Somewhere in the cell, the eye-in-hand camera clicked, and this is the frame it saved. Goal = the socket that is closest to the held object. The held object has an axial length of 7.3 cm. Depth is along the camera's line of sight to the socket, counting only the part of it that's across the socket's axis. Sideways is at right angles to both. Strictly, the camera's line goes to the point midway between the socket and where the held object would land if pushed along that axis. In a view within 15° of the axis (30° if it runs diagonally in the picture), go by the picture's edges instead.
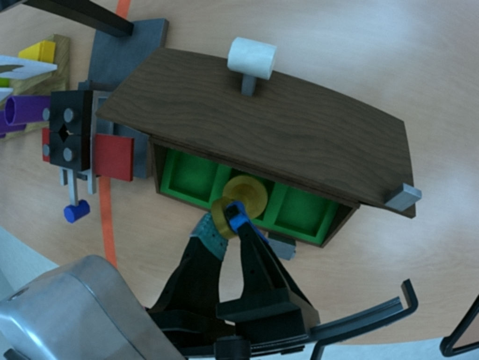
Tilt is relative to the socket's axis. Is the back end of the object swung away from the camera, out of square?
No

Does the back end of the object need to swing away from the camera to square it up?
Yes

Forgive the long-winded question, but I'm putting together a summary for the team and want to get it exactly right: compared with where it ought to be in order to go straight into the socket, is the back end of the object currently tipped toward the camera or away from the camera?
Toward

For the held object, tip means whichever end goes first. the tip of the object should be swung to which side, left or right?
left

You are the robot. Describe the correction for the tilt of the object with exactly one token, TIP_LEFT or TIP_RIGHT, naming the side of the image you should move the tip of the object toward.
TIP_LEFT

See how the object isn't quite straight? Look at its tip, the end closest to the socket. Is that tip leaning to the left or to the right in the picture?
Right

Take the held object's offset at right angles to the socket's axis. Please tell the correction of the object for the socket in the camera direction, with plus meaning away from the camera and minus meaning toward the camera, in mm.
-2 mm

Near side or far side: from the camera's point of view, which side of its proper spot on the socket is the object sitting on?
Far side
